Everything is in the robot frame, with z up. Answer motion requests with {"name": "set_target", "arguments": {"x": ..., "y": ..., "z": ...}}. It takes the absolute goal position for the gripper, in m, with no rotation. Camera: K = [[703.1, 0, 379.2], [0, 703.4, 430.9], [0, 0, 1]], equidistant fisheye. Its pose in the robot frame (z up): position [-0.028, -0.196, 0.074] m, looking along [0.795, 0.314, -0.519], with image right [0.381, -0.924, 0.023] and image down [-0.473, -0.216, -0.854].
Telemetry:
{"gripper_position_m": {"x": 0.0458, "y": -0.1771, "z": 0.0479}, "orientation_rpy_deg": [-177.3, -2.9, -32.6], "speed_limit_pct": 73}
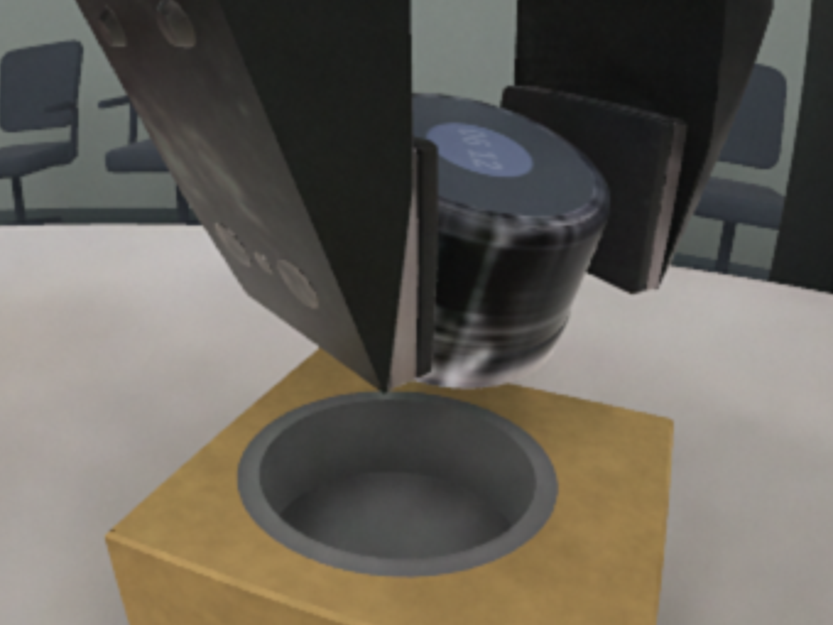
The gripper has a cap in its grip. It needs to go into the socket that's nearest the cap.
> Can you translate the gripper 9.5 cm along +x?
{"name": "set_target", "arguments": {"x": 0.1408, "y": -0.1771, "z": 0.0479}}
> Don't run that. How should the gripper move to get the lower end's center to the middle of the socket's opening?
{"name": "set_target", "arguments": {"x": 0.0340, "y": -0.1775, "z": 0.0301}}
